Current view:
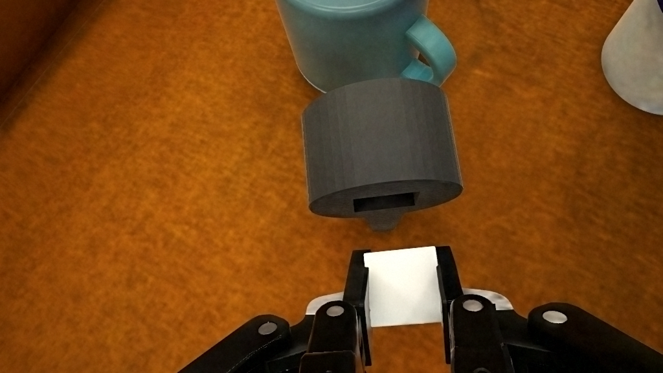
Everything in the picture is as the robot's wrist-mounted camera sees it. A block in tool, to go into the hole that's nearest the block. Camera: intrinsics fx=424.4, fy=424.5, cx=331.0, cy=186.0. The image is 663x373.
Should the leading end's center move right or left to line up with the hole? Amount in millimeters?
left, 3 mm
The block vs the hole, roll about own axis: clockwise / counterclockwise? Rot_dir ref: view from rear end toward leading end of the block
counterclockwise
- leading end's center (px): (400, 252)
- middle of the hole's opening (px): (384, 202)
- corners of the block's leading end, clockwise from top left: (363, 253), (435, 245), (433, 252), (371, 258)
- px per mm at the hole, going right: 2.6
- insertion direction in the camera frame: [-0.09, -0.96, 0.25]
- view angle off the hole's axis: 78.3 deg
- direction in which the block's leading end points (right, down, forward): [-0.08, -0.96, 0.26]
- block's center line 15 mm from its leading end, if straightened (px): (406, 295)
